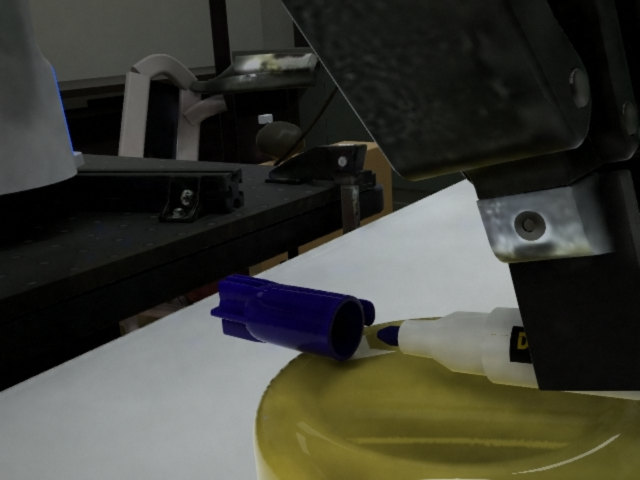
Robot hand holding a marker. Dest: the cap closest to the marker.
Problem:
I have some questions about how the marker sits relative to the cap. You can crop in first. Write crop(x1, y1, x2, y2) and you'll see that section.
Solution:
crop(260, 210, 490, 440)
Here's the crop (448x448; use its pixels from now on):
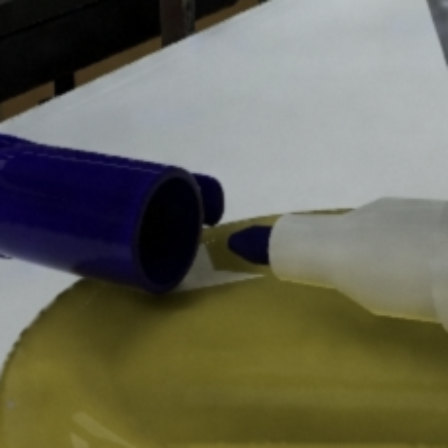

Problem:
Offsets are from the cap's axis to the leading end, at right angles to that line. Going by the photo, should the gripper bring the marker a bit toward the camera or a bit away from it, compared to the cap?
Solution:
A bit away from the camera, 6 mm.

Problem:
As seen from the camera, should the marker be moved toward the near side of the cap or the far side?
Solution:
far

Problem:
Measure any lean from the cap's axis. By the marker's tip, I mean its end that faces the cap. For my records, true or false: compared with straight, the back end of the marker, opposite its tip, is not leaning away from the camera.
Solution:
True

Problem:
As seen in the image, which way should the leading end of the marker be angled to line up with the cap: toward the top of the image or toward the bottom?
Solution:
top

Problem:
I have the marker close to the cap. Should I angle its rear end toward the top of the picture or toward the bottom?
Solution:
Bottom

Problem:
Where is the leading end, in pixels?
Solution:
(228, 242)

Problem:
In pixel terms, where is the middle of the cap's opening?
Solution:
(169, 231)

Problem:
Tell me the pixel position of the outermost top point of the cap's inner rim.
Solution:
(180, 177)

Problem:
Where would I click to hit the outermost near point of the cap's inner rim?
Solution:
(140, 225)

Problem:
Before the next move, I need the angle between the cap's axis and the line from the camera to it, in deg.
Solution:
58

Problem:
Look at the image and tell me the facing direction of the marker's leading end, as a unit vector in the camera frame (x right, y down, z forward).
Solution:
[-0.79, 0.00, 0.61]

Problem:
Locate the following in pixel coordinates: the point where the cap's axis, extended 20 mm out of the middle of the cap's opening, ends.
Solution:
(316, 262)

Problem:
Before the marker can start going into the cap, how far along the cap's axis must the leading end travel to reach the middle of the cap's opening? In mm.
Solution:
12 mm

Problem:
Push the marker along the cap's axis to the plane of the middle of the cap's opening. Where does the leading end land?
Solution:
(144, 224)
